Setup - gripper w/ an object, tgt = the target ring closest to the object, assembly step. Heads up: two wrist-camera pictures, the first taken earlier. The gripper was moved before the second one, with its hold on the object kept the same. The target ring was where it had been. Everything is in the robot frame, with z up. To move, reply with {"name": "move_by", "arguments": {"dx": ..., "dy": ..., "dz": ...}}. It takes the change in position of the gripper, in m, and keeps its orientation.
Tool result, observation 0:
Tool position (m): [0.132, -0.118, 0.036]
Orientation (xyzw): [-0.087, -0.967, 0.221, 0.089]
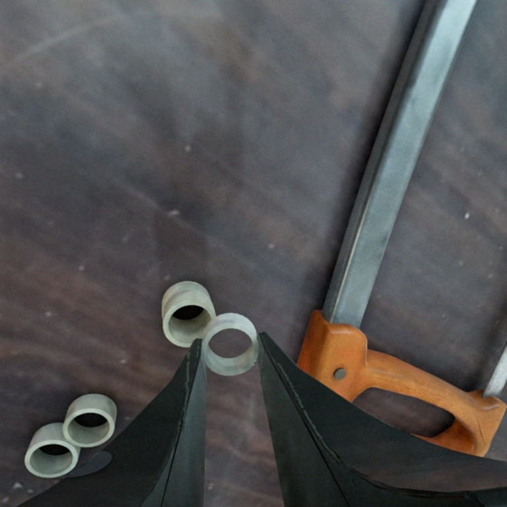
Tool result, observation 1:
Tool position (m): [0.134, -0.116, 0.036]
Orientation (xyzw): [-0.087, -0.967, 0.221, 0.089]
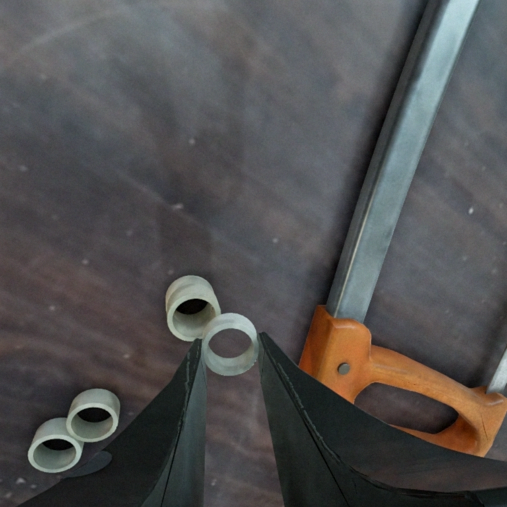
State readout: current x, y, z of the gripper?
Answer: [0.134, -0.116, 0.036]

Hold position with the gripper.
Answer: {"name": "move_by", "arguments": {"dx": 0.000, "dy": 0.000, "dz": 0.000}}

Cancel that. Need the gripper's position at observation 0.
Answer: [0.132, -0.118, 0.036]
